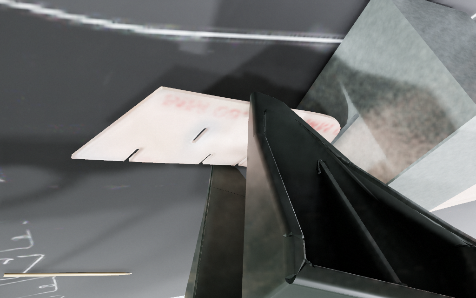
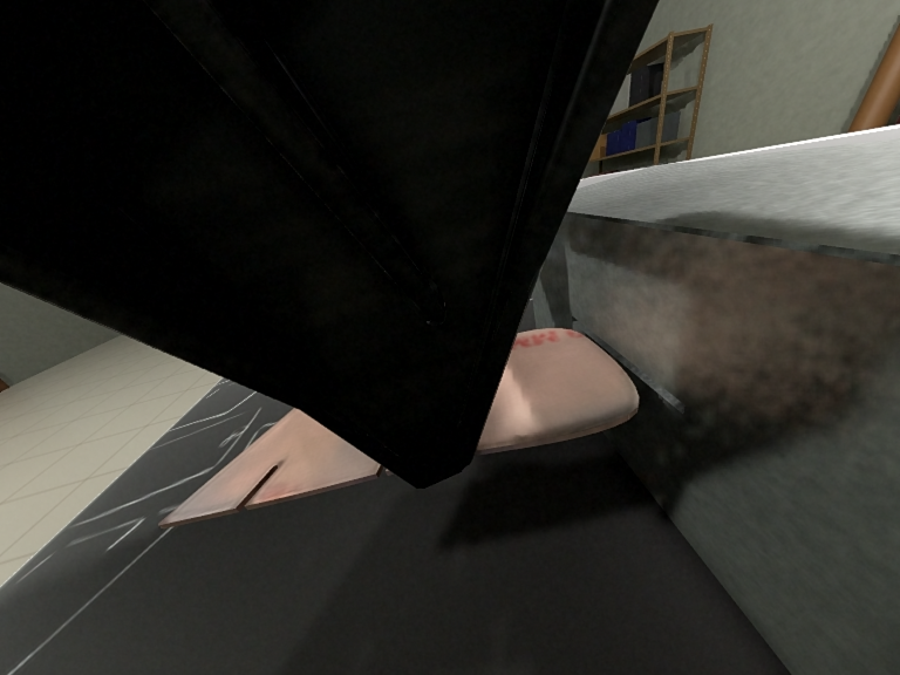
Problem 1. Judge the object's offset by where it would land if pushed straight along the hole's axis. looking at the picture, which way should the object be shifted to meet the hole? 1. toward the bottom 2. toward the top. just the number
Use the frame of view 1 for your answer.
2
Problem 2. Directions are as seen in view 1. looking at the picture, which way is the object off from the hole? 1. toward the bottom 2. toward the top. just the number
1
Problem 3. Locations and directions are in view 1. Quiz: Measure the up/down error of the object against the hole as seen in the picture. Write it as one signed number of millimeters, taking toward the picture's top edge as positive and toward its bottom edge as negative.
-0.9 mm
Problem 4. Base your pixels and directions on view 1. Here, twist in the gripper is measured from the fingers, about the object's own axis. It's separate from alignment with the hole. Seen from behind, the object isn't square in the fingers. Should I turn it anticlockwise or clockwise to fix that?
anticlockwise
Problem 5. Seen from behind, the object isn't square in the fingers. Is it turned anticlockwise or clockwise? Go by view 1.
clockwise
